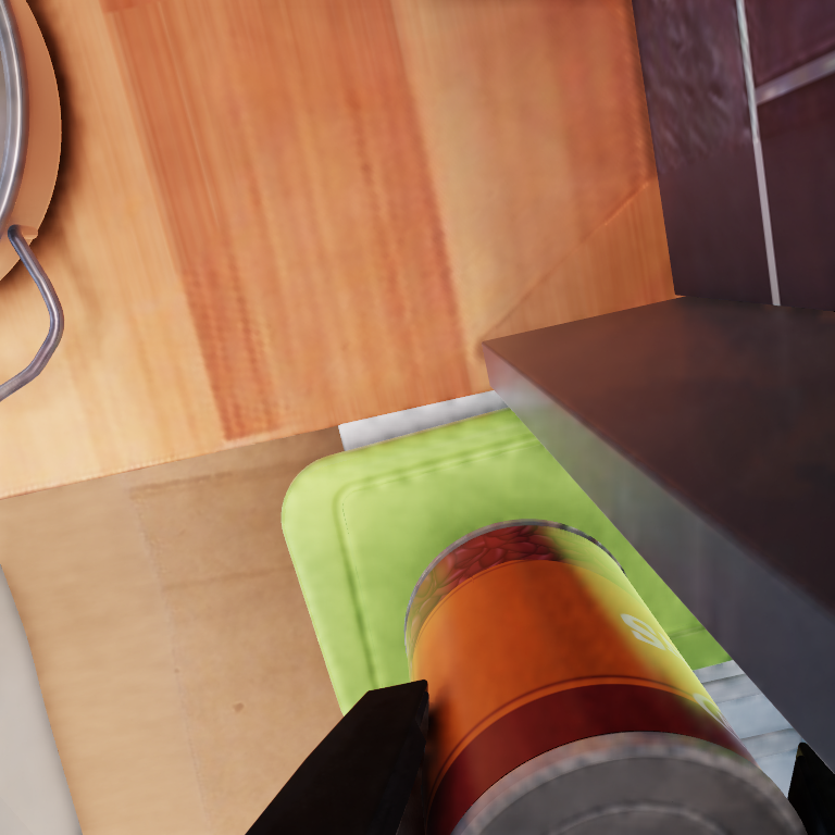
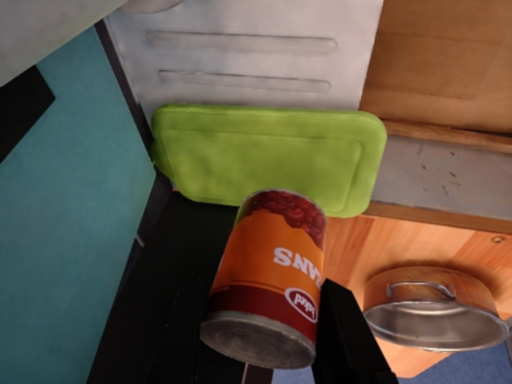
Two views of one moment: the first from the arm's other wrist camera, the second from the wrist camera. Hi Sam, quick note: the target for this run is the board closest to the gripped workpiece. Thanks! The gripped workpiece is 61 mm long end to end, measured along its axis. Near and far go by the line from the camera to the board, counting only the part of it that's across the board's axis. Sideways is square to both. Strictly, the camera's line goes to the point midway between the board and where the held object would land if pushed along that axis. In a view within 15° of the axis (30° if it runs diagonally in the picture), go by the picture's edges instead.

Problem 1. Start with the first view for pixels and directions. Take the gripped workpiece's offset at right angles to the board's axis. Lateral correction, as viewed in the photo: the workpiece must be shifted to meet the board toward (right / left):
Right
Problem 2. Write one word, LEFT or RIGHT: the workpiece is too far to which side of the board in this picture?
LEFT
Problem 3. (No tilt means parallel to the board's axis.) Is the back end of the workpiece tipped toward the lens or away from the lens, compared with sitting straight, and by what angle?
Away from the lens, 4°
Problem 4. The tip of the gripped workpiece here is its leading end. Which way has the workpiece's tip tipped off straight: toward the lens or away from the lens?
Toward the lens, by 4°.
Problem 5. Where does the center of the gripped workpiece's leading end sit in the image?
[520, 625]
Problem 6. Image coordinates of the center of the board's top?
[584, 553]
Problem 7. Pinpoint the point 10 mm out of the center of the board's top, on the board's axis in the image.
[595, 570]
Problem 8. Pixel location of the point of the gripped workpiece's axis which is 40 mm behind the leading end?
[575, 776]
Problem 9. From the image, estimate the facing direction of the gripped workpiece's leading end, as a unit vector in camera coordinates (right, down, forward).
[-0.07, -0.27, 0.96]
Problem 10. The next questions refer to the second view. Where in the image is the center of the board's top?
[255, 171]
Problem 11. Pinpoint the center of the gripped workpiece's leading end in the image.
[281, 219]
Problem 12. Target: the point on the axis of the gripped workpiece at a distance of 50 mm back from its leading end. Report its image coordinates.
[260, 316]
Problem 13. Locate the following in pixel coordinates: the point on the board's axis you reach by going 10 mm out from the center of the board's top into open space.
[251, 184]
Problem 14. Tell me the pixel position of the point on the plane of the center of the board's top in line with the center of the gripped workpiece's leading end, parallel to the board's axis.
[290, 177]
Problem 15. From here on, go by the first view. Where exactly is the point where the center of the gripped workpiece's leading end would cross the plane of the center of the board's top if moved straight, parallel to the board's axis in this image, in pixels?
[498, 566]
